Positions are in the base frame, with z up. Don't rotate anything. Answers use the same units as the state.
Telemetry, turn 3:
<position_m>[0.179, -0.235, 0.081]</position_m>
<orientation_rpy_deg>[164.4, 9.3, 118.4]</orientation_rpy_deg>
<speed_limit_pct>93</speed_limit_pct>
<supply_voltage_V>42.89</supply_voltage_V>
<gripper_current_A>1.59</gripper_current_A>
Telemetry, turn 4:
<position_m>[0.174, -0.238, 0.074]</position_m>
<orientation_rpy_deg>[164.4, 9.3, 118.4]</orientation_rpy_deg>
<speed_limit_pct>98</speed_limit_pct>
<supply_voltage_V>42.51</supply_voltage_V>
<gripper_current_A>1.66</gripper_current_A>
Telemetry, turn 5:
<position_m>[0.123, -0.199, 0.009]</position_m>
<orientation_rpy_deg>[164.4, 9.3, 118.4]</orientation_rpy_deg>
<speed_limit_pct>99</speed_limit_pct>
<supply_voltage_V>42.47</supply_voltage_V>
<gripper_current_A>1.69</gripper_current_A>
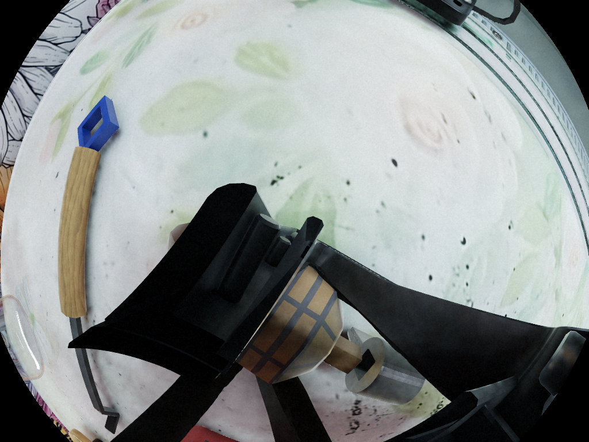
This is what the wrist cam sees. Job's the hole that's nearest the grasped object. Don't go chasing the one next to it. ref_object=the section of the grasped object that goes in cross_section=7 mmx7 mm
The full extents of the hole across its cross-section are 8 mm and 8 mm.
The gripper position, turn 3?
[0.179, -0.235, 0.081]
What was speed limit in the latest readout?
99%
